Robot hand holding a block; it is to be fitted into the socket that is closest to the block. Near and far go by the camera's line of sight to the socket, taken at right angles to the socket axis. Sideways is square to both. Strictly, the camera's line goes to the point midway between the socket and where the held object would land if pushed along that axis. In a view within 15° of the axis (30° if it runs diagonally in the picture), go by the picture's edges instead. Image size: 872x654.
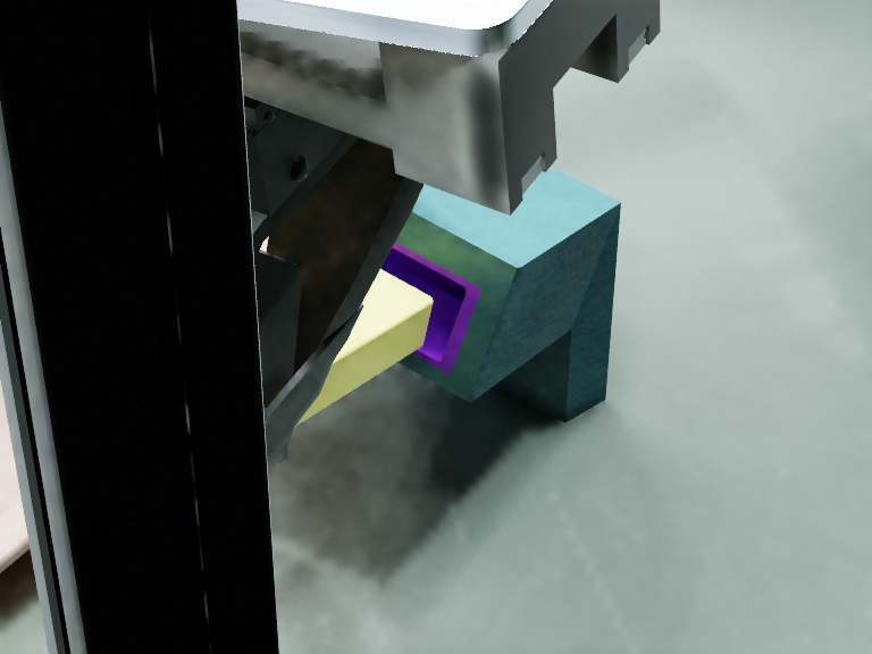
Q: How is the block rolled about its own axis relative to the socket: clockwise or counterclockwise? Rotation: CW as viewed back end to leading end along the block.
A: counterclockwise
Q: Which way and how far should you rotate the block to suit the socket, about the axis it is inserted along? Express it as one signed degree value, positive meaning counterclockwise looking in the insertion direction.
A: -3°
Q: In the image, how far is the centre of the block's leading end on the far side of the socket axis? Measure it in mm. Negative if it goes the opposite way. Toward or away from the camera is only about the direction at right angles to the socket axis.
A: -0.1
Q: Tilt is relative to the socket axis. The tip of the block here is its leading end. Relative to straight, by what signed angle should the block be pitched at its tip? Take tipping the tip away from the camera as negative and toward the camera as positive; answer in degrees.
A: -8°
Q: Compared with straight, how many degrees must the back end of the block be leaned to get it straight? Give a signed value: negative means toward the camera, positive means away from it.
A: -8°
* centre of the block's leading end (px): [373, 289]
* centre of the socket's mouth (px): [379, 285]
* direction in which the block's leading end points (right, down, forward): [0.56, -0.35, 0.75]
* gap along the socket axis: 2.5 mm
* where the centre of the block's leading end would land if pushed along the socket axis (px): [380, 285]
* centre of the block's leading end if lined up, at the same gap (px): [373, 289]
